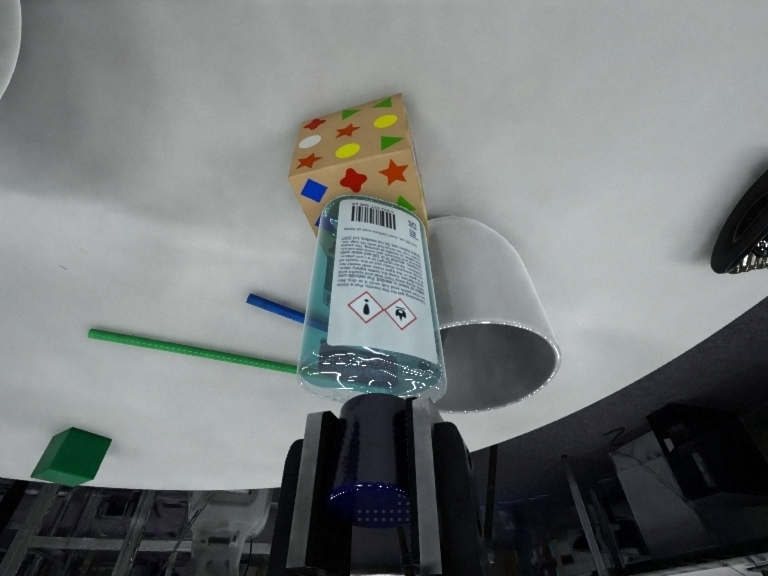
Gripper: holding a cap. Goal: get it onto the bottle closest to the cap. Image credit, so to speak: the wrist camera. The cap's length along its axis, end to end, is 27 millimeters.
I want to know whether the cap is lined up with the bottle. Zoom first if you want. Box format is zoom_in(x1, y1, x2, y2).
zoom_in(280, 330, 520, 570)
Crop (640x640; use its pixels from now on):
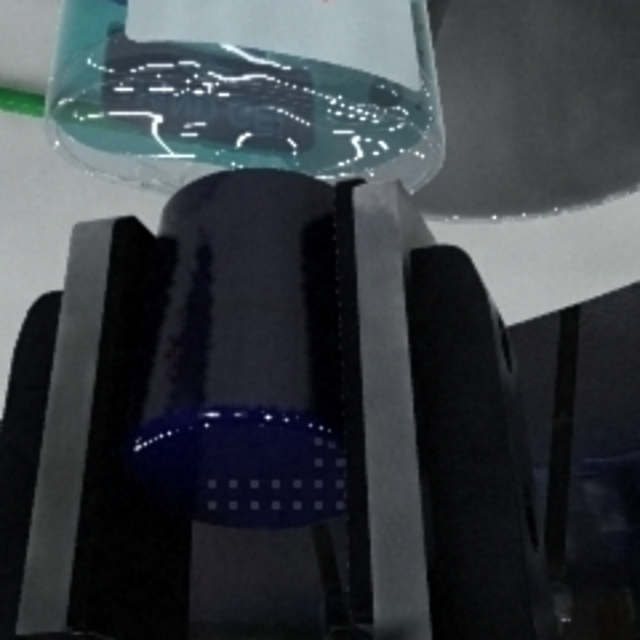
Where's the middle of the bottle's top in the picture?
(250, 183)
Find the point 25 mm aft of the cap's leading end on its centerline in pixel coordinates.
(249, 462)
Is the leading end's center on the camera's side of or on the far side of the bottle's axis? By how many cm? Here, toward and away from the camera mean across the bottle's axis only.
camera's side, 0.04 cm
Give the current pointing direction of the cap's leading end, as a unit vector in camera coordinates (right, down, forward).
[0.05, -0.61, 0.79]
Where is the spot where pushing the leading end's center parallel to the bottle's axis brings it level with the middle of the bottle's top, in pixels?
(263, 181)
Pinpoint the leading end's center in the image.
(264, 230)
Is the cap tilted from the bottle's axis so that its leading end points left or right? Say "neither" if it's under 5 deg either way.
neither
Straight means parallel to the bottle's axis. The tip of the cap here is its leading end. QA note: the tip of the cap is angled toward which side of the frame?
Right
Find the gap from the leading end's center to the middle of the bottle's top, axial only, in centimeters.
0.60 cm
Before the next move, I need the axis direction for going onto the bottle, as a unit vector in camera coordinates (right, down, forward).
[-0.02, -0.73, 0.68]
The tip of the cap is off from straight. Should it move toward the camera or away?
toward
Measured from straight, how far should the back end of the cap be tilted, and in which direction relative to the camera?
10°, away from the camera
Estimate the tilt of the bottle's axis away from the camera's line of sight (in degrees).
63 deg
